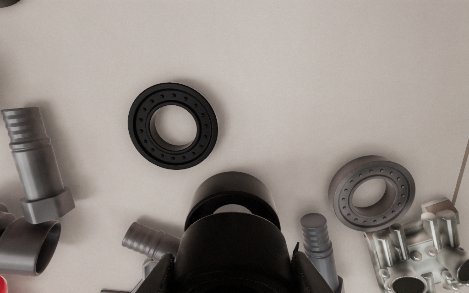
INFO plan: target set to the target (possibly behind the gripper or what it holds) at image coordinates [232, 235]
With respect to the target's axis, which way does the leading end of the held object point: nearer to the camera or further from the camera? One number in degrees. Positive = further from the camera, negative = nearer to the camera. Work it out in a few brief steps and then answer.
Leading end at (233, 247)
10 mm back along its center line: (232, 270)
If it were straight, that would be at (233, 266)
The difference has a component of 4.2 px further from the camera
At about 2.0 px/mm, that's 4.2 / 2.0 = 2.1 mm
Its tail end leans asin(2.1 / 10) = 12° that way, so its leading end points nearer to the camera
Final answer: -12

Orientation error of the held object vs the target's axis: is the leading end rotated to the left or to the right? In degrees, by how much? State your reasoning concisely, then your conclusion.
Leading end at (233, 247)
10 mm back along its center line: (232, 270)
If it were straight, that would be at (233, 266)
The difference has a component of 0.2 px to the left
At about 2.56 px/mm, that's 0.2 / 2.56 = 0.1 mm
Its tail end leans asin(0.1 / 10) = 1° that way, so its leading end points to the right
Final answer: Right, 1 degree

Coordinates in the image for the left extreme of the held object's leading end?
(180, 247)

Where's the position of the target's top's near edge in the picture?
(232, 192)

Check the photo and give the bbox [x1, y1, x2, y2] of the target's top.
[184, 192, 281, 273]

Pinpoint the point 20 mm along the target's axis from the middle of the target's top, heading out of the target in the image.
(232, 270)

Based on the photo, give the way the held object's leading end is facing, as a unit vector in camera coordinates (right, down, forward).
[0.01, -0.52, 0.86]

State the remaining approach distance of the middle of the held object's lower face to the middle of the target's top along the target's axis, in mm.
8.0 mm

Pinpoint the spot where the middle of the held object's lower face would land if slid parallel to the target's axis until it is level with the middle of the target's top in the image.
(233, 235)
